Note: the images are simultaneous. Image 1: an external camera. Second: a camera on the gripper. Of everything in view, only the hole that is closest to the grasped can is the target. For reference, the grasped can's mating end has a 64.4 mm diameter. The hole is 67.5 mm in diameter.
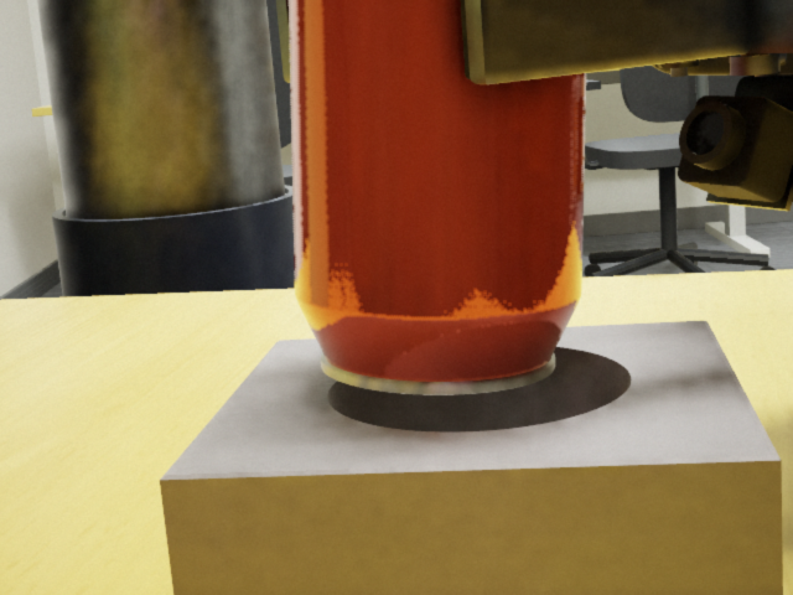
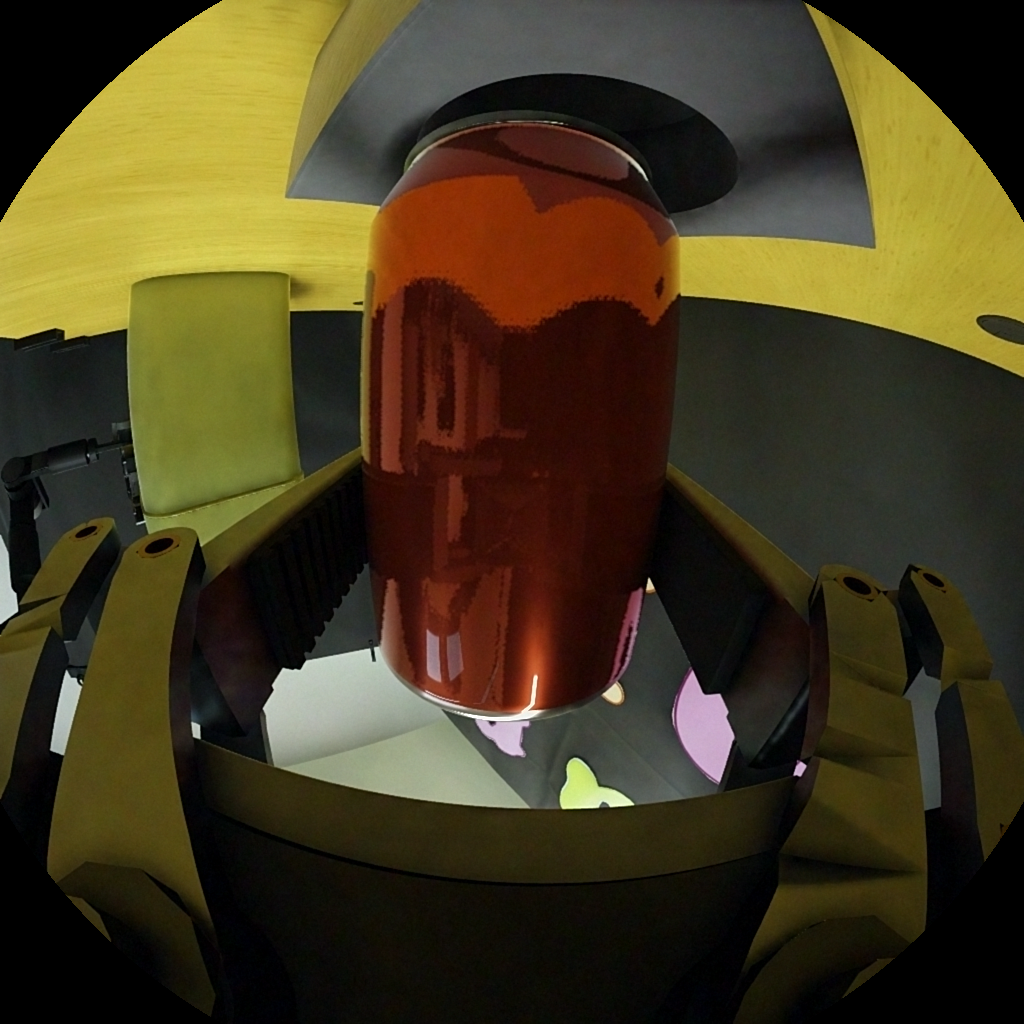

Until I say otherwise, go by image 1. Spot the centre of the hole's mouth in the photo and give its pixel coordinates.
[477, 383]
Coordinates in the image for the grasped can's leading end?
[437, 365]
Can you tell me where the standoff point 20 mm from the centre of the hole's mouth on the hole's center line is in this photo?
[472, 295]
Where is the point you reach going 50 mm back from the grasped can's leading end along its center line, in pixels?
[437, 145]
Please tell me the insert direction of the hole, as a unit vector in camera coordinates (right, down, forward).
[0.08, 0.97, 0.21]
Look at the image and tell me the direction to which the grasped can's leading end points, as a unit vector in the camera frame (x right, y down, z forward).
[0.01, 0.98, 0.18]
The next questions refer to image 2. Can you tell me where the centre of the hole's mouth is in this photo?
[577, 165]
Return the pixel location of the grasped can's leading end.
[528, 178]
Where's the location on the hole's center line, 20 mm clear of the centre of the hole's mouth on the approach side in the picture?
[573, 245]
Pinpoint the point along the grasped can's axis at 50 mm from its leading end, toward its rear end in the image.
[517, 392]
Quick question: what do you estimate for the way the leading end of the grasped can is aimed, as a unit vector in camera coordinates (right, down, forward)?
[0.05, -0.95, -0.31]
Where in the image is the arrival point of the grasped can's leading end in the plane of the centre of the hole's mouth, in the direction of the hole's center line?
[528, 167]
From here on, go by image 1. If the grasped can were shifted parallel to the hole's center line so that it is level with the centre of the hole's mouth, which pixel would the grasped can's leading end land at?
[438, 377]
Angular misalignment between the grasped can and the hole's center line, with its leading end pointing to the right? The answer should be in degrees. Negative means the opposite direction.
-4
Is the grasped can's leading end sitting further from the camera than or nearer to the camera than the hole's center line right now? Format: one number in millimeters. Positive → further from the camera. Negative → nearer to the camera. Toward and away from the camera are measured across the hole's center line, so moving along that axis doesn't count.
6
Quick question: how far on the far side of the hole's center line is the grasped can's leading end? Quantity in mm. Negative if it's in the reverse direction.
6
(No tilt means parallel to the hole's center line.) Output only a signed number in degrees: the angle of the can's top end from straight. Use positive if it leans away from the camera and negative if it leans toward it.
2
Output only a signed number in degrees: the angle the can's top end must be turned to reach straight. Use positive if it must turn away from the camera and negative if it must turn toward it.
-2
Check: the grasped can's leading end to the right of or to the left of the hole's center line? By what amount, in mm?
Left, 9 mm
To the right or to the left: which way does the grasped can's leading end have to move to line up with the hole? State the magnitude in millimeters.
Right, 9 mm
